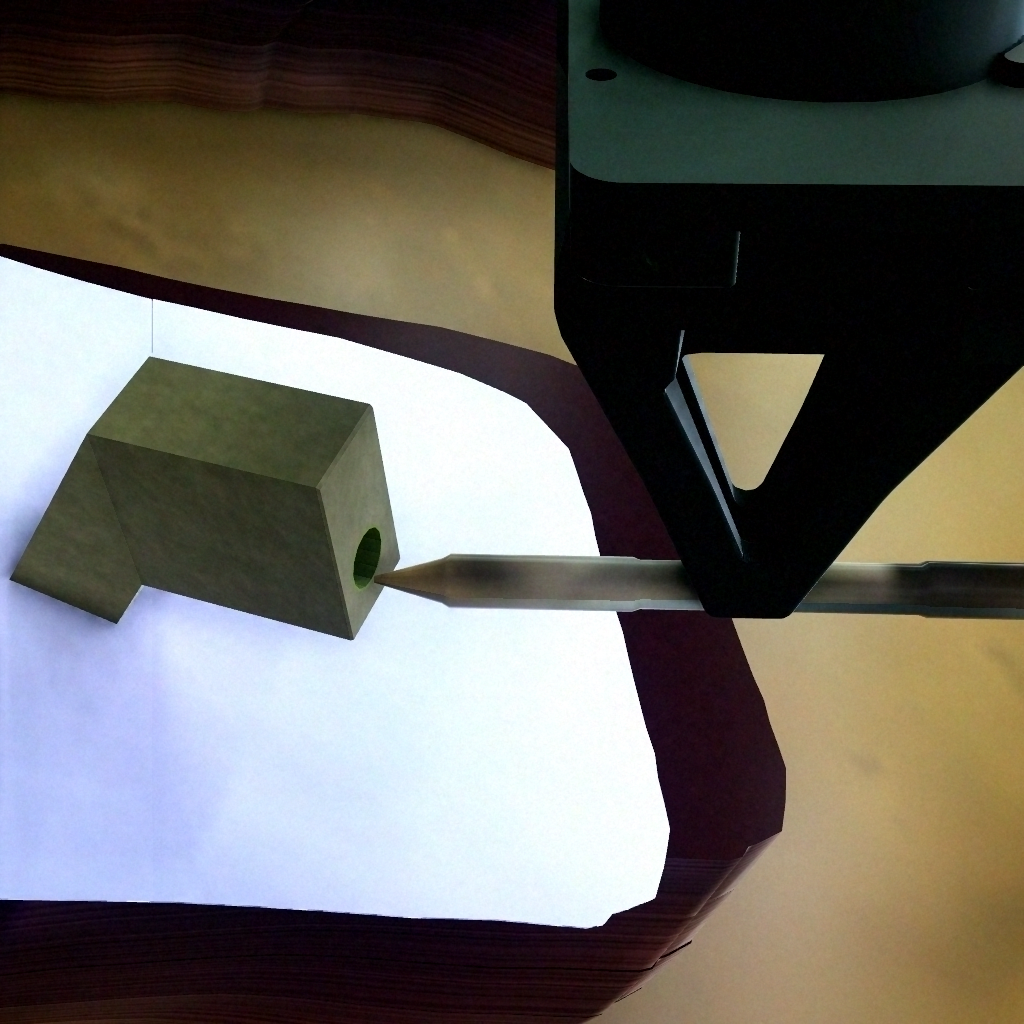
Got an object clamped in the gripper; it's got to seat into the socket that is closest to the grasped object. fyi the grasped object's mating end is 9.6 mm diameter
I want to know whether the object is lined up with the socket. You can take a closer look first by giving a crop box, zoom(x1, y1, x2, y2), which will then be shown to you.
zoom(340, 430, 580, 670)
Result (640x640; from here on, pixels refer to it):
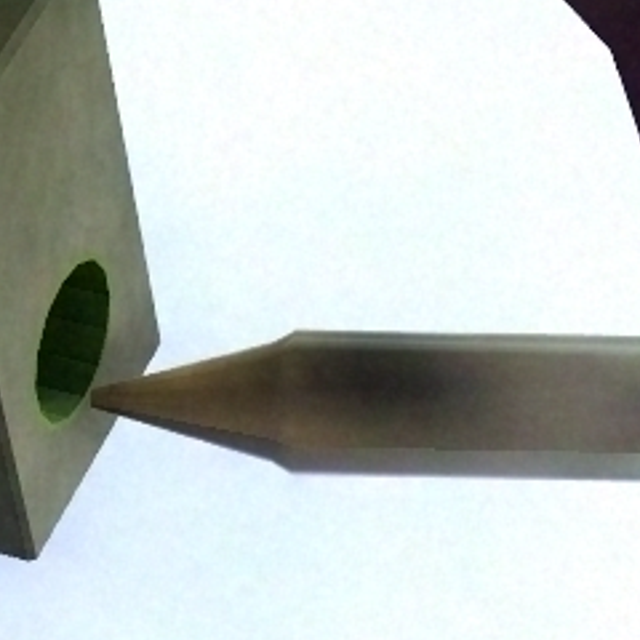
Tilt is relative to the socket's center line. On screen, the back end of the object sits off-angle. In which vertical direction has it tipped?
Up
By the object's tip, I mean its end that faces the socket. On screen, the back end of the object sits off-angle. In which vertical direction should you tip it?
Down
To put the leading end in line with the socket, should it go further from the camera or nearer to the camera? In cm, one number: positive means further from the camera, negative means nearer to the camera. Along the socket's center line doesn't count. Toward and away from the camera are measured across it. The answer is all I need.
-0.3
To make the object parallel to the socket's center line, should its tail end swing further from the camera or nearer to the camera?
nearer
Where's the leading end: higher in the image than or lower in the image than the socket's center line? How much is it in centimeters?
lower, 0.3 cm
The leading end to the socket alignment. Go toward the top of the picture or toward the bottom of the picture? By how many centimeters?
up, 0.3 cm
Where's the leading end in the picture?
(91,398)
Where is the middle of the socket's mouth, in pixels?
(73,341)
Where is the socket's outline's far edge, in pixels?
(103,349)
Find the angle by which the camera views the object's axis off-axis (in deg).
84°
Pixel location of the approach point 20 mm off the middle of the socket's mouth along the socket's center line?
(356,411)
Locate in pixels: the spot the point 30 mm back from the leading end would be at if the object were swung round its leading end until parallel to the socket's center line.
(518,506)
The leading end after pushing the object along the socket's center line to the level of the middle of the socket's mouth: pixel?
(75,394)
